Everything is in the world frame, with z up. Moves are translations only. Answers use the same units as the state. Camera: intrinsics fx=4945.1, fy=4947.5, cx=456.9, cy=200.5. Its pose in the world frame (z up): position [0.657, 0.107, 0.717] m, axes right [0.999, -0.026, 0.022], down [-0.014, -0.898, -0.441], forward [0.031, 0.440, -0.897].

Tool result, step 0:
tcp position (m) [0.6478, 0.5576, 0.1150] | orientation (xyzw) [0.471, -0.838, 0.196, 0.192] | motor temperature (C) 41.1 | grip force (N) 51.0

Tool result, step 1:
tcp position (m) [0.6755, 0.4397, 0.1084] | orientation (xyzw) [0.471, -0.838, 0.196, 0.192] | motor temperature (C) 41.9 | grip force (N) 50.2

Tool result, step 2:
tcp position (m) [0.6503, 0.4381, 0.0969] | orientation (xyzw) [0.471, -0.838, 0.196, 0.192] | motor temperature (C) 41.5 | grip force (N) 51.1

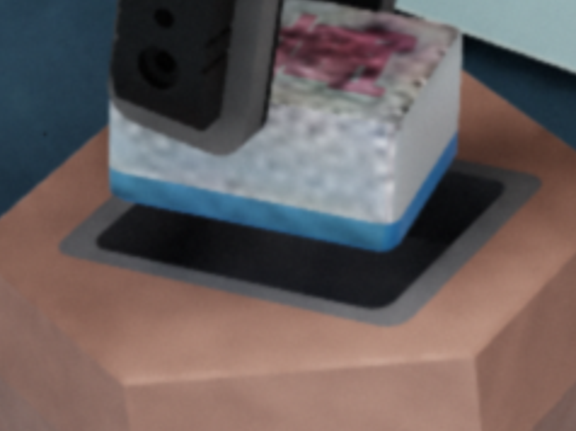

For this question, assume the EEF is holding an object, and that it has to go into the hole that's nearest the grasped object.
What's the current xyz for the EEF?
[0.6503, 0.4381, 0.0969]
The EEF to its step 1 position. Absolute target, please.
[0.6755, 0.4397, 0.1084]
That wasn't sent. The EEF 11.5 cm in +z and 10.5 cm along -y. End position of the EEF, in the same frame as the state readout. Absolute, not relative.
[0.6503, 0.3331, 0.2119]
